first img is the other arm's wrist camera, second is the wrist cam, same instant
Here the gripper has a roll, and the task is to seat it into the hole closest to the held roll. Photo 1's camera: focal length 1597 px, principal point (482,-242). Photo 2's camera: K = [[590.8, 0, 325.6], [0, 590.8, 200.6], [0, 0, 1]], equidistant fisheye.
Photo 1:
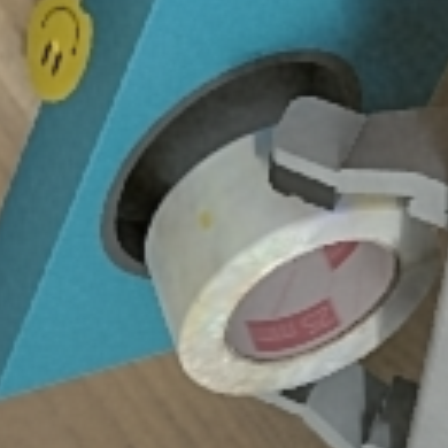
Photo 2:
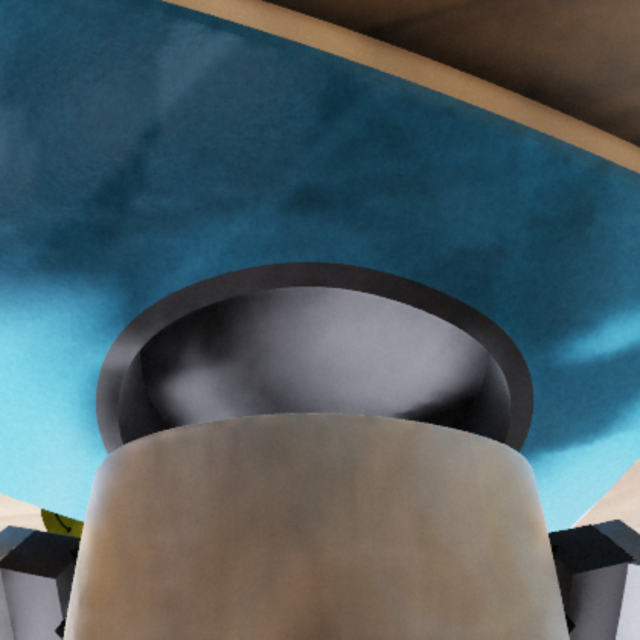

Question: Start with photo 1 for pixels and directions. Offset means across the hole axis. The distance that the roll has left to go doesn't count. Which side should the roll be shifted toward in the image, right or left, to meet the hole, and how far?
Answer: Left, 1.1 mm
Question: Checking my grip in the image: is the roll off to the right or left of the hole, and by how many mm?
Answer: Right, 1.1 mm
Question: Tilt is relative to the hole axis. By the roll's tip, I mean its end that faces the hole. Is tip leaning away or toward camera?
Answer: away
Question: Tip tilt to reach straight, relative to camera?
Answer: 4° toward the camera.
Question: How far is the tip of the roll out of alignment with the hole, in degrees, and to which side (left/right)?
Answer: 11 degrees, right
